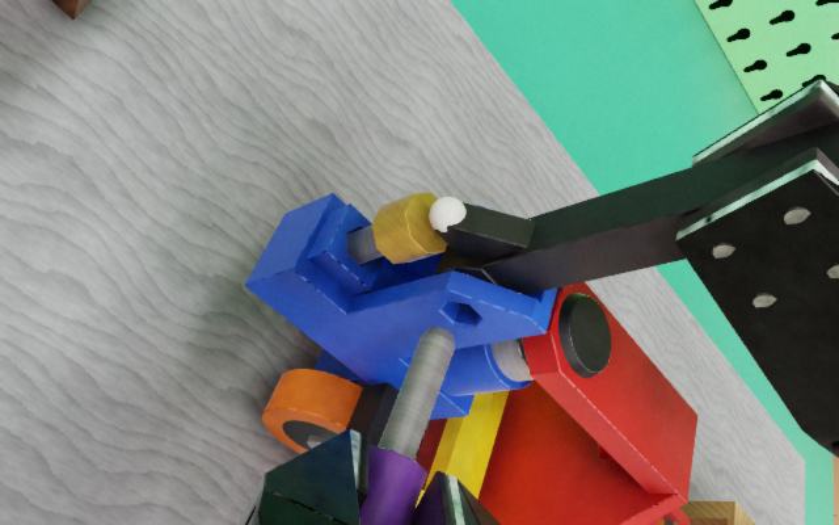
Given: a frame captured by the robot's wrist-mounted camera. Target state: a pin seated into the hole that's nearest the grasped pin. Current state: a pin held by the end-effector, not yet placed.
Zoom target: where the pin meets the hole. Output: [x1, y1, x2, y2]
[350, 230, 570, 450]
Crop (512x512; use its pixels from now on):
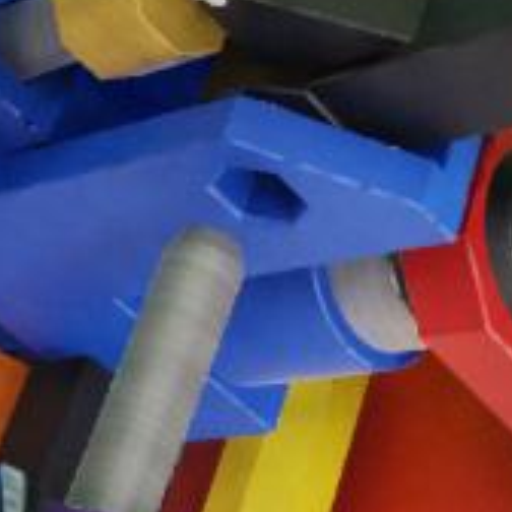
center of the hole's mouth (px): (257, 196)
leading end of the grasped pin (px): (212, 240)
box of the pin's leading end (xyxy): [177, 221, 247, 259]
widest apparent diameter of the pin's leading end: 74 px
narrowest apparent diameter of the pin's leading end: 29 px
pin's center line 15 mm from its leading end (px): (159, 380)
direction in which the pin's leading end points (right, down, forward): [0.34, -0.82, 0.46]
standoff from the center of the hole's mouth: 7 mm
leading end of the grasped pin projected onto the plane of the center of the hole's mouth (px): (233, 185)
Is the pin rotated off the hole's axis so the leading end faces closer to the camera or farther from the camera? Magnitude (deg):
6 deg closer
